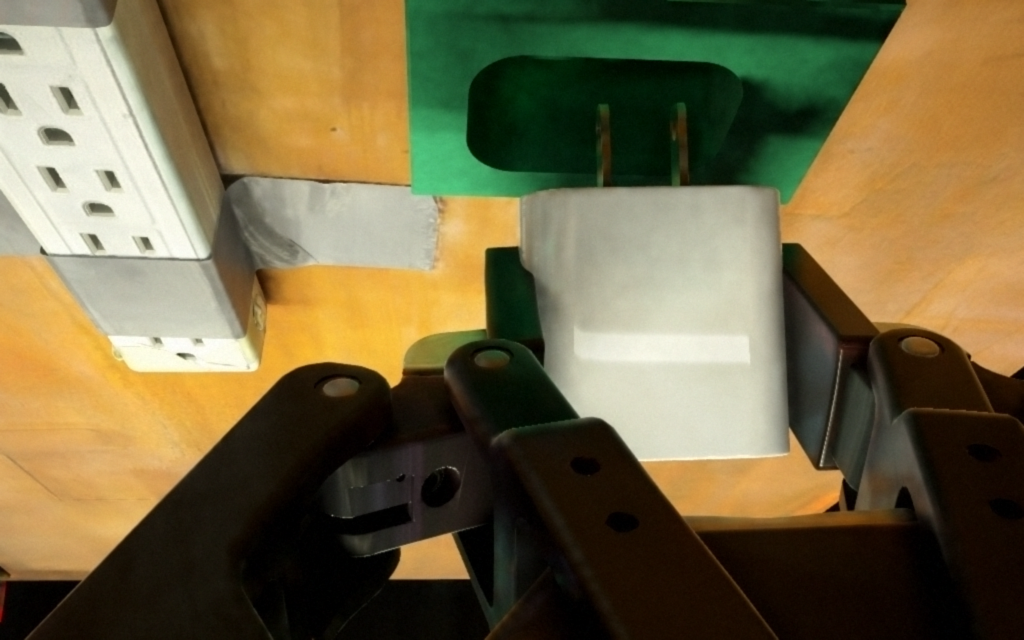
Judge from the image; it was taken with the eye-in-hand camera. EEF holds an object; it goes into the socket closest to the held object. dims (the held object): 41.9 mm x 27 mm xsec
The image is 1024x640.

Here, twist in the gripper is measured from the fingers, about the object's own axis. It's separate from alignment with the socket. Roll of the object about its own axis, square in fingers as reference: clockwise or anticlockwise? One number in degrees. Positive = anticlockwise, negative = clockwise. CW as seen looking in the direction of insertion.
+1

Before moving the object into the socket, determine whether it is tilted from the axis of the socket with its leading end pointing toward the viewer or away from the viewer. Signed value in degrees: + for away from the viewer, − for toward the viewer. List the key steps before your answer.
If it were straight, the object would be seen about 51° from end-on
It's seen about 75° from end-on
Its tail end leans 75 - 51 = 24° away from the viewer, so its leading end points toward the viewer
=> -24

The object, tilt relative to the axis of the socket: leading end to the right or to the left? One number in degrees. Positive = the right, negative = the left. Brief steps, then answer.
Leading end at (639, 105)
50 mm back along its center line: (649, 405)
If it were straight, that would be at (667, 381)
The difference has a component of 17.5 px to the left
At about 6.56 px/mm, that's 17.5 / 6.56 = 2.7 mm
Its tail end leans asin(2.7 / 50) = 3° that way, so its leading end points to the right
=> +3

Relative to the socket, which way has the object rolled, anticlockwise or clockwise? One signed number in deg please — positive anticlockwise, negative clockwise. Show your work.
Across its leading end, its midline runs from (597, 105) to (681, 104)
Matched to the socket, that would run from (597, 105) to (681, 105)
So it's rolled about 2° anticlockwise
=> +2

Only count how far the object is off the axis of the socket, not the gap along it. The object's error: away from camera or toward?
Toward the camera.

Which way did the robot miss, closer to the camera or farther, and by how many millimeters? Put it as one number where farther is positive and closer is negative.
-5.2 mm

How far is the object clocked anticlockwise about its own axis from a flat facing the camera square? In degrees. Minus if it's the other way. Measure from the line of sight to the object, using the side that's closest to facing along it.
-11
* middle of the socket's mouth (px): (600, 121)
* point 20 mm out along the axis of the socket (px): (607, 218)
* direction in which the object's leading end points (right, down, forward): [-0.03, -1.00, 0.05]
